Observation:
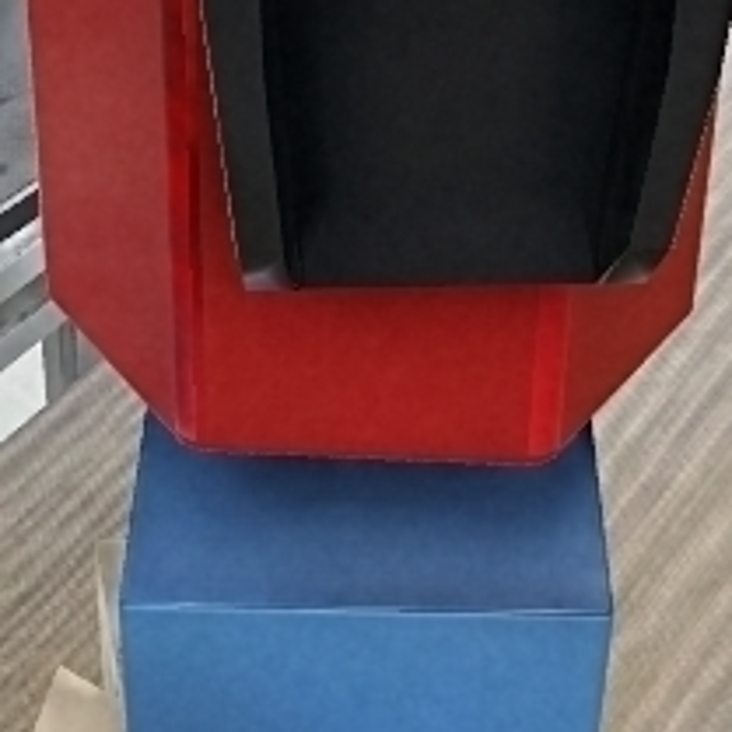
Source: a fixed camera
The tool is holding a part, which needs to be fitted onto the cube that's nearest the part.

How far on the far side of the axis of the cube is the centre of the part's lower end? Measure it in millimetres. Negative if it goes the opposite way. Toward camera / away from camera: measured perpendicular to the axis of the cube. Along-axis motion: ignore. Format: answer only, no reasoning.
12.8

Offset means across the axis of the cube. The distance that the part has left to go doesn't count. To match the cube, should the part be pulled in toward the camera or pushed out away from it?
Pulled in

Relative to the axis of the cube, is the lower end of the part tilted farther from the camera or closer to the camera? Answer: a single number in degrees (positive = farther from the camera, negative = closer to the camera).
-3

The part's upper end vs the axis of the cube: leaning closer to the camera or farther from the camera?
Farther

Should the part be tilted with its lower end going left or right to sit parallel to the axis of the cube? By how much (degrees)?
0 deg
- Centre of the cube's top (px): (369, 462)
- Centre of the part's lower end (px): (371, 305)
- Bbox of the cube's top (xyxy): [112, 328, 619, 618]
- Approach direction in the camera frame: [-0.06, 0.77, 0.64]
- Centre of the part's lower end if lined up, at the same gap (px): (371, 414)
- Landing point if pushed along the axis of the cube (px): (370, 352)
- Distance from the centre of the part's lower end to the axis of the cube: 12.8 mm
